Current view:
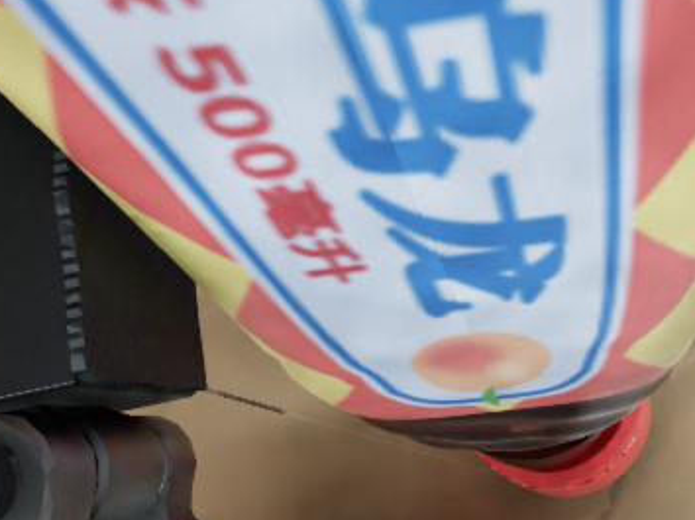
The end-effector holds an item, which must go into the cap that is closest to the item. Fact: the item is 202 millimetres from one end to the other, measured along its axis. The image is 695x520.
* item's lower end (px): (532, 387)
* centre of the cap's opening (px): (547, 390)
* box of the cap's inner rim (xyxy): [471, 315, 629, 472]
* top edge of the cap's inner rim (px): (544, 315)
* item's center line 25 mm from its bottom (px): (518, 338)
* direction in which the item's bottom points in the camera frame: [0.16, 0.50, 0.85]
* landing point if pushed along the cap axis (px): (538, 393)
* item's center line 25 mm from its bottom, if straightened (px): (493, 347)

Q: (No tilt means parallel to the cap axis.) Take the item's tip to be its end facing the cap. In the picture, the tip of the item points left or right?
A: left

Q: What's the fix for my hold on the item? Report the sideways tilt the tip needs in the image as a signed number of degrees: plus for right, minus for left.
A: 10°
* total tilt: 11 deg
